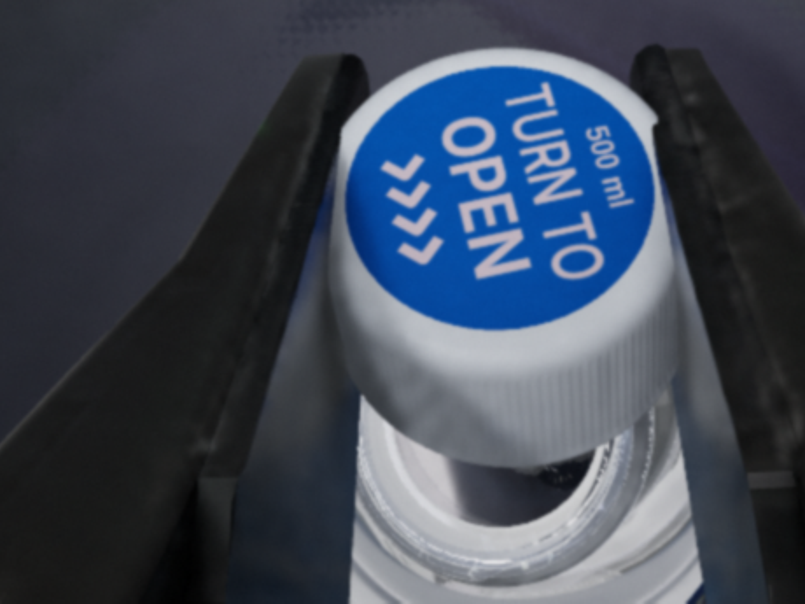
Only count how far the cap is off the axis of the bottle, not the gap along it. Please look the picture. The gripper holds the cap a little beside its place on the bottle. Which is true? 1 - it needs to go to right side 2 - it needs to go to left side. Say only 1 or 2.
2
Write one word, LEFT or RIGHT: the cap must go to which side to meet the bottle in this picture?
LEFT
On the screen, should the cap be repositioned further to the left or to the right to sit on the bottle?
It should be repositioned further to the left.
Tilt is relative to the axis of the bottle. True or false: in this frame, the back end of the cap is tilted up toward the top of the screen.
True
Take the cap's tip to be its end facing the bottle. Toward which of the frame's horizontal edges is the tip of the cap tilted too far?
Toward the bottom edge
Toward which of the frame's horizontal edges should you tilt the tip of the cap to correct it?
Toward the top edge
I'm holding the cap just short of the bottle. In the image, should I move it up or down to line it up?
down
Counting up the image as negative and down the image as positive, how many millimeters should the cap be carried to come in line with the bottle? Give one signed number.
+11.3 mm
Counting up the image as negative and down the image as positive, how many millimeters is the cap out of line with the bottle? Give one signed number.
-11.3 mm
